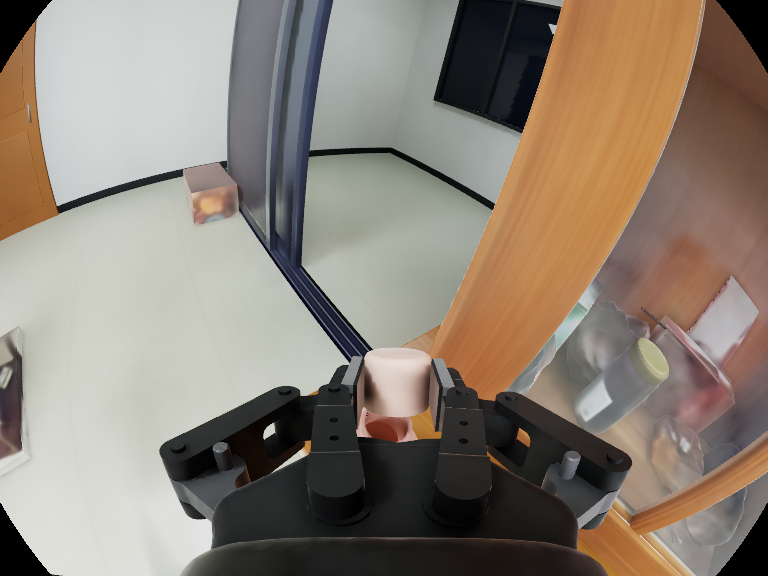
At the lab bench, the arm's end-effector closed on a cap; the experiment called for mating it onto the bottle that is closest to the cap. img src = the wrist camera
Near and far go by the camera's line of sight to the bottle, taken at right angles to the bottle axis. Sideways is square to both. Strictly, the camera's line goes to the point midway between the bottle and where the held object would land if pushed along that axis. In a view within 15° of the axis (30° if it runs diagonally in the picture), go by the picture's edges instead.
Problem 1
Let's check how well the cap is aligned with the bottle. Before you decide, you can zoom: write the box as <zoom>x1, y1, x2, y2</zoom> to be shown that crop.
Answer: <zoom>340, 330, 480, 470</zoom>
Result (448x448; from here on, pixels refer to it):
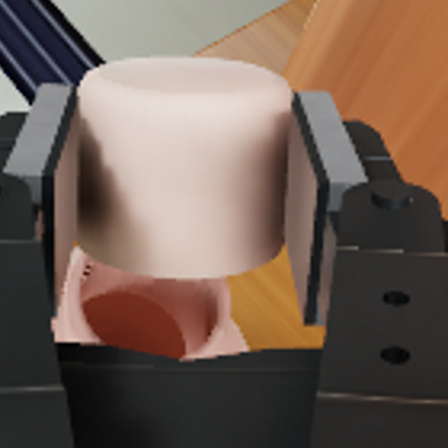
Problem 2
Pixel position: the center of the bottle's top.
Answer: [151, 297]
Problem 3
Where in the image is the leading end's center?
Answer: [179, 237]
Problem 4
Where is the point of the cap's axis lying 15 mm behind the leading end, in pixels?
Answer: [183, 150]
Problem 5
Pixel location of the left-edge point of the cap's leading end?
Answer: [79, 226]
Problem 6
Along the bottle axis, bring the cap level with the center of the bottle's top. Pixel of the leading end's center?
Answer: [152, 289]
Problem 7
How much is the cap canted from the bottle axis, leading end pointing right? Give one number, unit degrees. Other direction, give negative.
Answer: 23
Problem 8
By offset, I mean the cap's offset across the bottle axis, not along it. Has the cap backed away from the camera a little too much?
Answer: Yes
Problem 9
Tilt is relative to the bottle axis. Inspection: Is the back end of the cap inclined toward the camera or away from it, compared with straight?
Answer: The back end is inclined 36° away from the camera.
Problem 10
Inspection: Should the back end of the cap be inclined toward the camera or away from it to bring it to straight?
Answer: The back end should be inclined 36° toward the camera.
